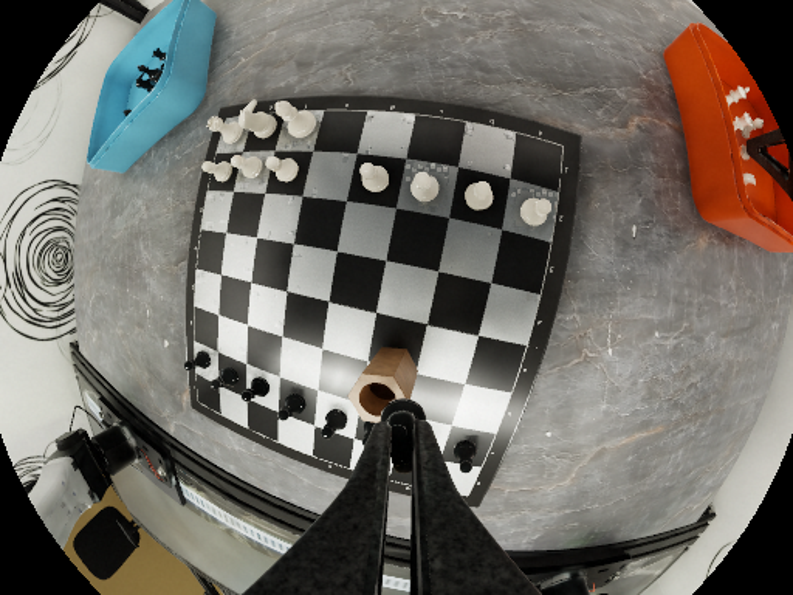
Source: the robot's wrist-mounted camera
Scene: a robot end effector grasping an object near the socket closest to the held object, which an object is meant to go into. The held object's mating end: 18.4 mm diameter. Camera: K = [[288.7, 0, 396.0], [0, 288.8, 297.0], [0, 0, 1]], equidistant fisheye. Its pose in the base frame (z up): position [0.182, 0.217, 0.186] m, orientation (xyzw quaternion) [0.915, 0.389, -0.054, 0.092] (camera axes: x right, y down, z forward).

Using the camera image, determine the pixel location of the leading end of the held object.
[403, 415]

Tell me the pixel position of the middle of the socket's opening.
[377, 400]

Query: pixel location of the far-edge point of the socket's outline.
[371, 414]

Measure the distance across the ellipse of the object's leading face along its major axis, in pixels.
43 px

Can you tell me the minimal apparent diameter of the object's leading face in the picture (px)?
36 px

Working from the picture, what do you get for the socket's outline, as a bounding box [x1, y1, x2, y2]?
[358, 382, 396, 416]

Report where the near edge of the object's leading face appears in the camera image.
[411, 398]

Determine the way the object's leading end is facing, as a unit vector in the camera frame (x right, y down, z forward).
[0.04, -0.14, 0.99]

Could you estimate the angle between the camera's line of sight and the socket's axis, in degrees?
30.8 deg

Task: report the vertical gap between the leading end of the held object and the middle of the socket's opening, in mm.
21.1 mm

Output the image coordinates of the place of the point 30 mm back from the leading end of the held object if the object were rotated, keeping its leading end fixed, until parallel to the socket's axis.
[389, 460]

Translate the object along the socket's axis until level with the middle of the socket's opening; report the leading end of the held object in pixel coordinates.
[410, 393]

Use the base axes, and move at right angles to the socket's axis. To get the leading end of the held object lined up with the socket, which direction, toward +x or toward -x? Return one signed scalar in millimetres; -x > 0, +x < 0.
7.7

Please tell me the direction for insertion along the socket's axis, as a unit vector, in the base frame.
[0.00, 0.00, -1.00]

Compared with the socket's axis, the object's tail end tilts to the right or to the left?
right

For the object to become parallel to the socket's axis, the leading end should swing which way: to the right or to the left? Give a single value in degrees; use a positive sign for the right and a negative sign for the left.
7.4

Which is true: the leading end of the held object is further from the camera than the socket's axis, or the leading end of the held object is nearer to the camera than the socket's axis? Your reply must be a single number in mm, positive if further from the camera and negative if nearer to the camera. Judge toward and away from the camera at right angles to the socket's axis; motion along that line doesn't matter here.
-10.1

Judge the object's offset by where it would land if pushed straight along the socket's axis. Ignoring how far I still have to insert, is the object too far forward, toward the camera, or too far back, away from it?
It's too far forward.

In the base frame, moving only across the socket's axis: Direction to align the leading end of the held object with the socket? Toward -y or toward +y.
-y

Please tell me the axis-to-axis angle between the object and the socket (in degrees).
7.7 deg
